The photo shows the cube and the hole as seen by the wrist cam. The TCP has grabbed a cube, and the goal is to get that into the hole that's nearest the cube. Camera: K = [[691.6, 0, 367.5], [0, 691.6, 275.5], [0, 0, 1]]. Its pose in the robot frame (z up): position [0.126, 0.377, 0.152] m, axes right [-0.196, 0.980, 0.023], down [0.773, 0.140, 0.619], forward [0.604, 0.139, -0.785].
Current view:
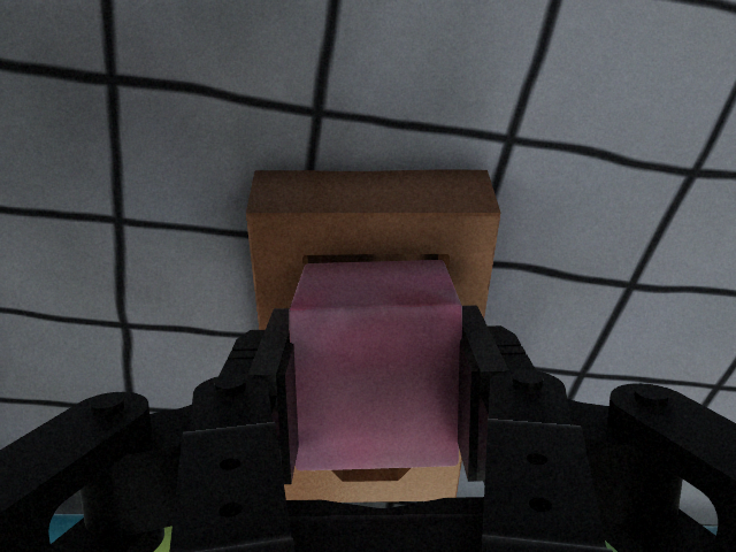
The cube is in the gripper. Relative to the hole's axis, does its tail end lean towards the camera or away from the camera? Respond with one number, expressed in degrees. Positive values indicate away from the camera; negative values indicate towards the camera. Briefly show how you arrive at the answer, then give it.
If it were straight, the cube would be seen about 43° from end-on
It's seen about 21° from end-on
Its tail end leans 43 - 21 = 22° towards the camera, so its leading end points away from the camera
=> -22
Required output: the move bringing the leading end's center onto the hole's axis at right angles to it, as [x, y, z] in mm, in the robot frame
[1.7, 0.4, 0.0]
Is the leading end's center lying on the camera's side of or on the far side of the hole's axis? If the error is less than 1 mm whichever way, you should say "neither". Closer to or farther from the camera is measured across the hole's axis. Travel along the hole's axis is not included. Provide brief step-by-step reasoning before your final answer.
Leading end at [375, 330], hole at [374, 313]
Gap along the axis ≈ 8.4 mm
Pushed straight in, it lands at [374, 307]
Its miss has a component of 5.2 px towards the camera
Scale that way ≈ 2.96 px/mm
Offset = 5.2 / 2.96 = 1.8 mm
=> Camera's side
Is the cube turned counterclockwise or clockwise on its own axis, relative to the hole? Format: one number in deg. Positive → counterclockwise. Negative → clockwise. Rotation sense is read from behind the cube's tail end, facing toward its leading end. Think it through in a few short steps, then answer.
Across its leading end, its midline runs from [307, 331] to [443, 328]
Matched to the hole, that would run from [307, 330] to [443, 330]
So it's rolled about 2° counterclockwise
=> +2
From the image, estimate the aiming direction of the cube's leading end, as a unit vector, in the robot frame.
[0.37, 0.09, -0.93]
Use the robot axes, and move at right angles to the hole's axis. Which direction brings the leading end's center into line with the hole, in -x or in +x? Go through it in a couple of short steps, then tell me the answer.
Move right ≈ 0.0 mm, along [-0.23, 0.97, 0.00]
Move away from the camera ≈ 1.7 mm, along [0.97, 0.23, 0.00]
x: 0.0 × -0.23 + 1.7 × 0.97 = 1.6 mm
=> +x
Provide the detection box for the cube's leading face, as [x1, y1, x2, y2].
[303, 258, 444, 397]
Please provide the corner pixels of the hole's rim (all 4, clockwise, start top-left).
[301, 254], [450, 253], [438, 364], [307, 365]
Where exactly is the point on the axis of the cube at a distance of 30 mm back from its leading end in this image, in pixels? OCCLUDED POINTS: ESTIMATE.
[378, 382]
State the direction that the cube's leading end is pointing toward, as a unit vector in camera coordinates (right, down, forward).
[-0.01, -0.28, 0.96]
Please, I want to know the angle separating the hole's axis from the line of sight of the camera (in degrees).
41 degrees
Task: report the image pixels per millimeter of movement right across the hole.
3.9
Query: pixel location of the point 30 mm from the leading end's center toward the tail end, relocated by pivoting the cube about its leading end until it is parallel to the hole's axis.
[379, 427]
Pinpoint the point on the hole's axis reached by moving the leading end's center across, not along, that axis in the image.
[375, 335]
